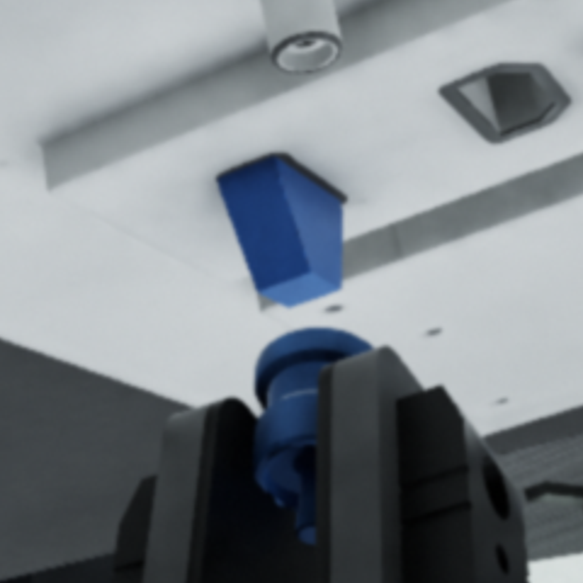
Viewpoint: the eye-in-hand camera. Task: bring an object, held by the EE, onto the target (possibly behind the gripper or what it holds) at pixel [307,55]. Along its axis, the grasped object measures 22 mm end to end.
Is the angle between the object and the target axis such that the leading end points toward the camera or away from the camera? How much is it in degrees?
24° away
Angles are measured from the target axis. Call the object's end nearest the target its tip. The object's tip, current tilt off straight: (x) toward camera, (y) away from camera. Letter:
y
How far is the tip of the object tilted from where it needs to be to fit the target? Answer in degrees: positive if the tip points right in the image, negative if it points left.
+10°
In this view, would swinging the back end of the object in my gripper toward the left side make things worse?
Yes
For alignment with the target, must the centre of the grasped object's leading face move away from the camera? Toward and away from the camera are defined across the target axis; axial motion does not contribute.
No
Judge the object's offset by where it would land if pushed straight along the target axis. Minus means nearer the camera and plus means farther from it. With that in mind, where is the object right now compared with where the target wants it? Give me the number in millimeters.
+8 mm
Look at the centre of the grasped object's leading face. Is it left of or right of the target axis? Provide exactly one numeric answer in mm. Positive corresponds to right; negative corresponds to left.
-5
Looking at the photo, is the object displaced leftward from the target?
Yes
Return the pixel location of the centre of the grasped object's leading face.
[320, 368]
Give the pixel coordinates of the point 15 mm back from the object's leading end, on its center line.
[315, 477]
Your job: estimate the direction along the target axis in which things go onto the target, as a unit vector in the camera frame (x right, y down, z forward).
[-0.20, -0.91, 0.37]
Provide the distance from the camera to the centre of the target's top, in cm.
17.1 cm
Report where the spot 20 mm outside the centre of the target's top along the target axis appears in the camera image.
[339, 212]
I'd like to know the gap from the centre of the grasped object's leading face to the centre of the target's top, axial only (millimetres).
35
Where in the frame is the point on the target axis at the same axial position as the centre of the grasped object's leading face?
[365, 336]
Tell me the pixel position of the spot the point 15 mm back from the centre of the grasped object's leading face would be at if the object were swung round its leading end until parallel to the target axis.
[345, 499]
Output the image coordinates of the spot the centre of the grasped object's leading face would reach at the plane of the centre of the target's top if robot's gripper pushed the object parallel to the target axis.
[268, 97]
